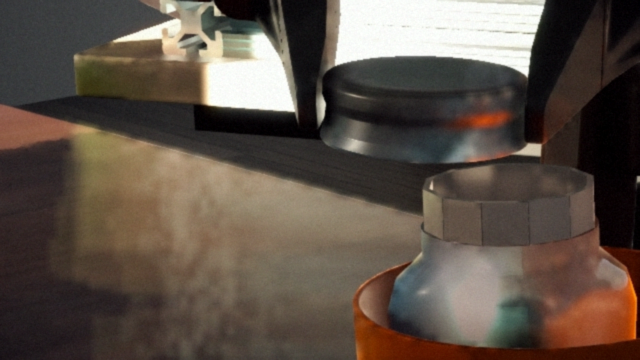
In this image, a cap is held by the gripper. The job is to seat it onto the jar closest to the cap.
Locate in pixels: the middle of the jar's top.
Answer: (508,182)
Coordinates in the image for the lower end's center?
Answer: (424,138)
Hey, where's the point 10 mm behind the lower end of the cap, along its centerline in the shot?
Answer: (425,89)
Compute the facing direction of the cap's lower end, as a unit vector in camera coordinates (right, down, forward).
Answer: [-0.01, 0.97, 0.26]
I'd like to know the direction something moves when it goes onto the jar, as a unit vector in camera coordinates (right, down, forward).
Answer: [0.05, 0.97, 0.23]
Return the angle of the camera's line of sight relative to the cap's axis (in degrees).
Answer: 76°
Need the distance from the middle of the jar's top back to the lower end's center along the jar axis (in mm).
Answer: 12.3 mm
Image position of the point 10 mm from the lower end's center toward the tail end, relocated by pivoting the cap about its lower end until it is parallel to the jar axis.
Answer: (422,89)
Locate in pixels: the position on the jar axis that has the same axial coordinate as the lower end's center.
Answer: (506,124)
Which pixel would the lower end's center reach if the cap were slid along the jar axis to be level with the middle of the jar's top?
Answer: (426,197)
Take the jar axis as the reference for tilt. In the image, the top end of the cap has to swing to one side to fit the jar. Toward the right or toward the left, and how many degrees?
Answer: Toward the left, 4°
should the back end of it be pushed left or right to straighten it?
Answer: left
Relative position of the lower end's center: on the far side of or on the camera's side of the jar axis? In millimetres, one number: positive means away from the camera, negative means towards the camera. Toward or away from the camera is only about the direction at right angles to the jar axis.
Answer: -11.1
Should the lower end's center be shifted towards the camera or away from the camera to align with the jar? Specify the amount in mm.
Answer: Away, 11.1 mm
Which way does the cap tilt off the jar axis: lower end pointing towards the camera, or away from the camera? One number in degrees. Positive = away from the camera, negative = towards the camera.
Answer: 1
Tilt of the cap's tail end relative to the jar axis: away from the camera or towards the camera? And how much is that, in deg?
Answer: Towards, 1°
